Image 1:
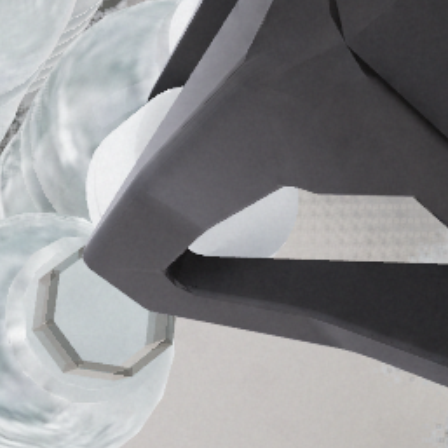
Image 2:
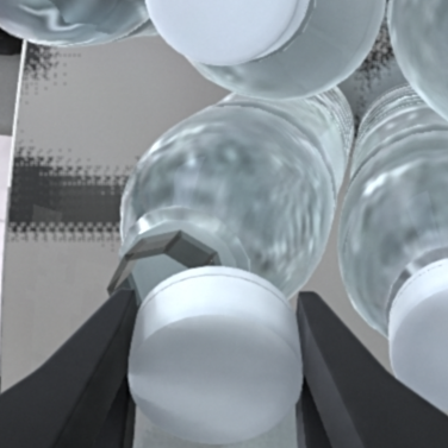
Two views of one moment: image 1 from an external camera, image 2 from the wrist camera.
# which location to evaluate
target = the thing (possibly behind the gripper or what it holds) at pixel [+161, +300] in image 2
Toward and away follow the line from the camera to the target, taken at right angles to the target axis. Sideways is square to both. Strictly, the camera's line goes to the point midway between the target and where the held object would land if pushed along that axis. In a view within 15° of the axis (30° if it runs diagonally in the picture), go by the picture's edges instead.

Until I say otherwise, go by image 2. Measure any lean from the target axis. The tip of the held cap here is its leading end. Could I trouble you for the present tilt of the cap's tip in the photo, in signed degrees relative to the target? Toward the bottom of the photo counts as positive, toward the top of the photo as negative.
-8°

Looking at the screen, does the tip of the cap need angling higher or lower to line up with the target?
Lower

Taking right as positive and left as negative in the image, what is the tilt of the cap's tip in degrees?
-13°

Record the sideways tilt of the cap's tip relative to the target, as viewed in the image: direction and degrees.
Left, 13°

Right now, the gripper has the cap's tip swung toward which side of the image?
Left

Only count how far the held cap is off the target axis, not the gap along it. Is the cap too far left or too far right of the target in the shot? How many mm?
Right, 14.5 mm

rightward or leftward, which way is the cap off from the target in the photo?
rightward
